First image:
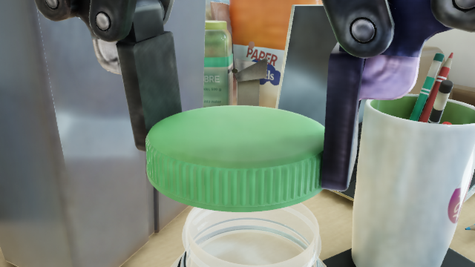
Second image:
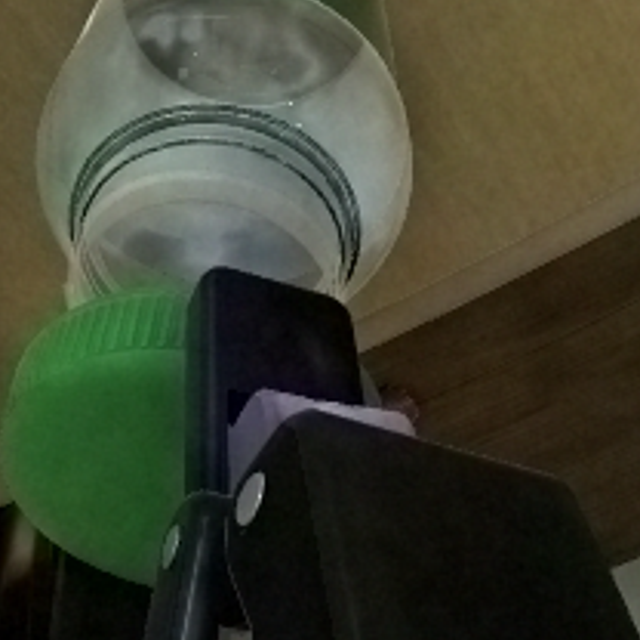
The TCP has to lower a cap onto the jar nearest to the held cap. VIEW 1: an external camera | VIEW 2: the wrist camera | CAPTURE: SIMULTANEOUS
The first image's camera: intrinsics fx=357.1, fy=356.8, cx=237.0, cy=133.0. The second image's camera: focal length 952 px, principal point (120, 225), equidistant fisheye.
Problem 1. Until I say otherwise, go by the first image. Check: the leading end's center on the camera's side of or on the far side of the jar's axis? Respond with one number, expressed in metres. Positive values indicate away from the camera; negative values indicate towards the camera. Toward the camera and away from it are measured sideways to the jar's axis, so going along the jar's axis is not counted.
-0.001

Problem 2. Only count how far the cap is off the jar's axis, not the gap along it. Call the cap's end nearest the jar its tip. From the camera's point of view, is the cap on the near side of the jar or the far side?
The near side.
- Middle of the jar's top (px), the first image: (251, 221)
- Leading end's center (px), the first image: (238, 163)
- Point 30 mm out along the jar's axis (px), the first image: (254, 143)
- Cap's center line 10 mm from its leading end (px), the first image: (239, 134)
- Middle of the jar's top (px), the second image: (201, 311)
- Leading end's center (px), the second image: (195, 432)
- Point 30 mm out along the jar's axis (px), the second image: (180, 441)
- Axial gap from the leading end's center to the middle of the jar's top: 0.024 m
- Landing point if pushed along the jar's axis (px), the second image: (210, 333)
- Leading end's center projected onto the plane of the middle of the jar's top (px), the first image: (238, 223)
